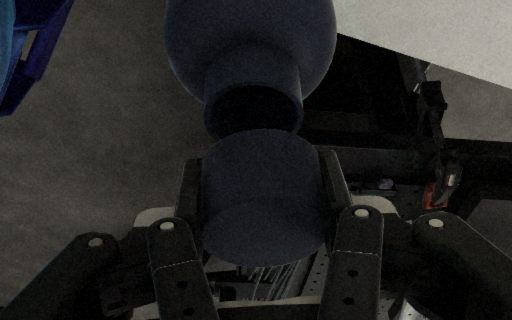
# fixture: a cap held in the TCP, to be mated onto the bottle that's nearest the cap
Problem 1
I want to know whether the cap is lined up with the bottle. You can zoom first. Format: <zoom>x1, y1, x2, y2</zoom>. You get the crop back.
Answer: <zoom>150, 70, 390, 310</zoom>
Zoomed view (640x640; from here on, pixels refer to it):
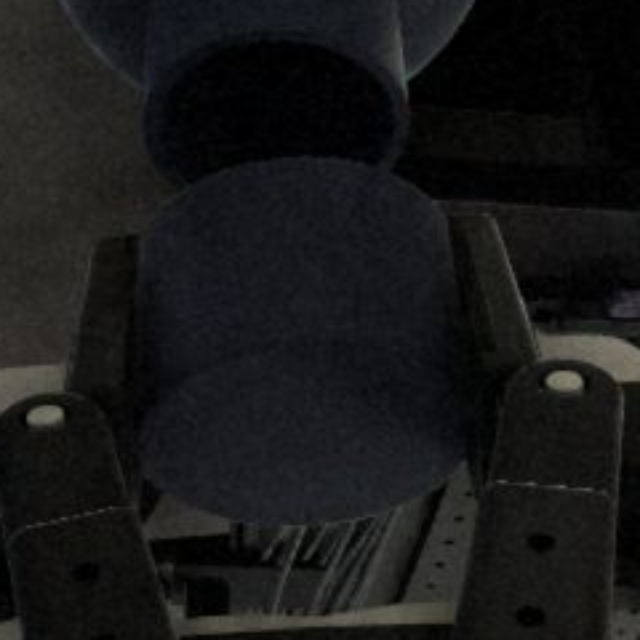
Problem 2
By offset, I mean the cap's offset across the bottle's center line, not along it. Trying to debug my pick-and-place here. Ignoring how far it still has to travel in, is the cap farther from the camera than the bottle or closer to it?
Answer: Farther
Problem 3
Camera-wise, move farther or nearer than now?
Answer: Nearer
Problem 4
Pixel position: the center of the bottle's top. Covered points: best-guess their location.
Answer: (276, 129)
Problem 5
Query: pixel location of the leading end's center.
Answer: (294, 261)
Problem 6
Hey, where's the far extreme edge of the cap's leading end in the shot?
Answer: (297, 353)
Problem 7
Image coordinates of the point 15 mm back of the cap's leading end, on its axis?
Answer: (300, 354)
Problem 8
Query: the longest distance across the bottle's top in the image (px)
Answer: 267
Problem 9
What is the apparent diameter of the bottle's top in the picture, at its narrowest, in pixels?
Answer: 187
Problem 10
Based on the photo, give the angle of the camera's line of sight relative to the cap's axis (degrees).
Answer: 52
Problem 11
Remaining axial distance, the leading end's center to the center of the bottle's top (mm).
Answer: 17.8 mm
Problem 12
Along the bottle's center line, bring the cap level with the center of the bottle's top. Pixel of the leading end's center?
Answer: (289, 162)
